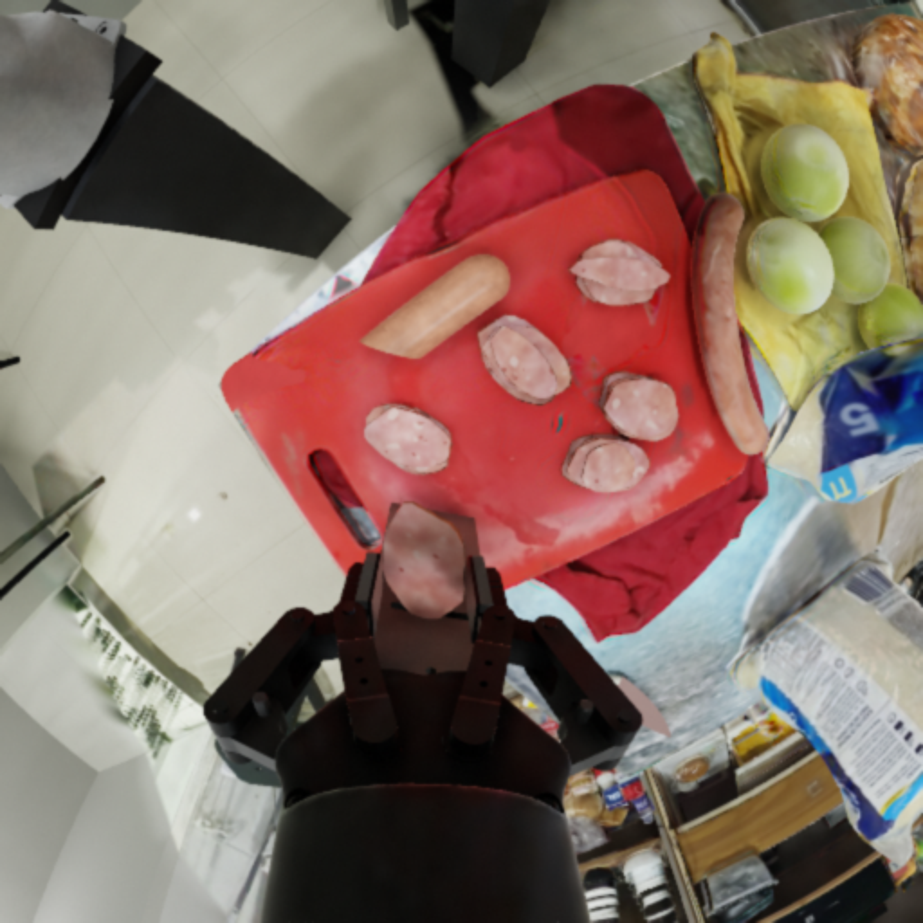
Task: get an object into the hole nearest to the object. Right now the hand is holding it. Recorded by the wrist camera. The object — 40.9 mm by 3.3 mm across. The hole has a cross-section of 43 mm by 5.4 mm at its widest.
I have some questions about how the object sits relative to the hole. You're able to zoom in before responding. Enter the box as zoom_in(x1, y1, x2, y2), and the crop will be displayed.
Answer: zoom_in(330, 460, 540, 670)
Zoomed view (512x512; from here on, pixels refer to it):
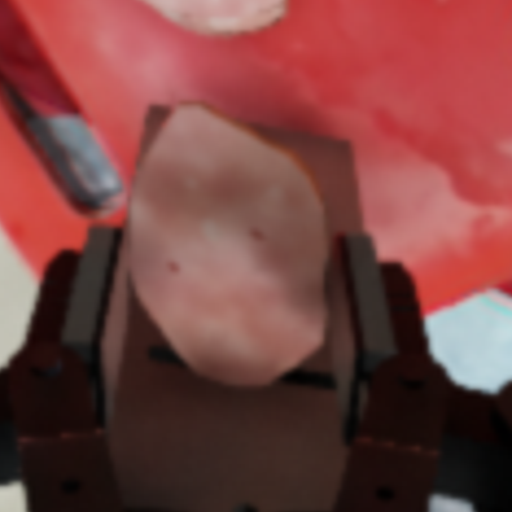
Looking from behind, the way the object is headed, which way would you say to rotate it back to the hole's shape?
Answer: Counterclockwise.
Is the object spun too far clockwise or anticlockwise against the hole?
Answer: clockwise
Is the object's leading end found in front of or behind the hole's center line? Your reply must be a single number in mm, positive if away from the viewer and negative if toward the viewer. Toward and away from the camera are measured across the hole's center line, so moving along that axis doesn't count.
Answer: -10.3
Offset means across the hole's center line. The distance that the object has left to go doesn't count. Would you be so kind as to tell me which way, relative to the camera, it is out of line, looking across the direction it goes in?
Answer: Toward the camera
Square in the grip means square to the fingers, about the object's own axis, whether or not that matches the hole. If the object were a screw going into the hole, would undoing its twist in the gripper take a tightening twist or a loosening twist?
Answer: It would take a loosening twist of 19 degrees.
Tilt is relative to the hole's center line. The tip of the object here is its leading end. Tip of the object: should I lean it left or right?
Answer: Left.
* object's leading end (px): [233, 382]
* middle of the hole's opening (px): [247, 369]
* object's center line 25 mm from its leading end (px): [228, 287]
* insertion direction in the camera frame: [-0.23, 0.91, 0.35]
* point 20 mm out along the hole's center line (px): [266, 297]
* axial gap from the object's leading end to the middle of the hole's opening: 4.1 mm
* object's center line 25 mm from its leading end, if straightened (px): [257, 288]
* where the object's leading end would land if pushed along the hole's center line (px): [229, 397]
